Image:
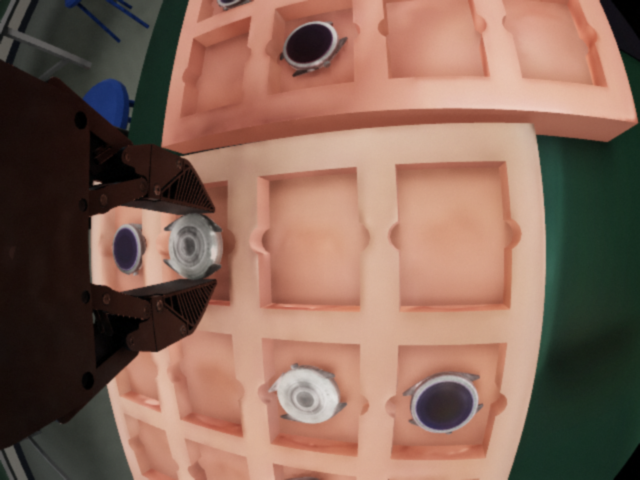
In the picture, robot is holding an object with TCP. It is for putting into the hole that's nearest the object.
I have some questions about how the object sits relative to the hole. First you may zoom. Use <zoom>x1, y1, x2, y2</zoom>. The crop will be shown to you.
<zoom>60, 140, 330, 410</zoom>
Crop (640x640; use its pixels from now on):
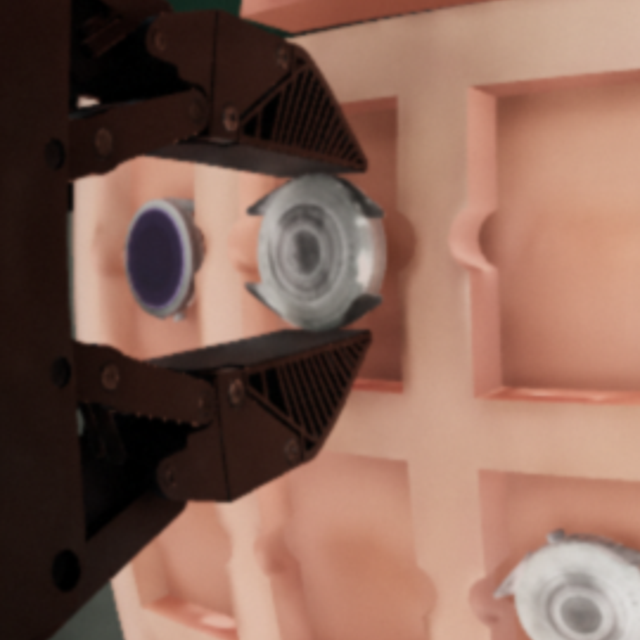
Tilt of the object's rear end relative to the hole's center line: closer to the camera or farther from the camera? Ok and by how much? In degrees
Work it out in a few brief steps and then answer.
If it were straight, the object would be seen about 39° from end-on
It's seen about 39° from end-on
Its rear end leans 39 - 39 = 0°
=> 0 deg
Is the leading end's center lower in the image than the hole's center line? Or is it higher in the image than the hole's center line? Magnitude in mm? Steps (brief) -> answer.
Leading end at (328, 252), hole at (313, 247)
Gap along the axis ≈ 3.0 mm
Pushed straight in, it lands at (335, 252)
Its miss has a component of 5.5 px down in the image
Scale that way ≈ 3.61 px/mm
Offset = 5.5 / 3.61 = 1.5 mm
=> 1.5 mm lower
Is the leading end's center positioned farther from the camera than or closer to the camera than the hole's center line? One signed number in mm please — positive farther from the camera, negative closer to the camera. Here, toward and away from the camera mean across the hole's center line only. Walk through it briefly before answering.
Leading end at (328, 252), hole at (313, 247)
Gap along the axis ≈ 3.0 mm
Pushed straight in, it lands at (335, 252)
Its miss has a component of 21.6 px closer to the camera
Scale that way ≈ 2.71 px/mm
Offset = 21.6 / 2.71 = 8.0 mm
=> -8.0
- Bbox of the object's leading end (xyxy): [274, 176, 389, 328]
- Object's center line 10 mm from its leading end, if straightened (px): (304, 253)
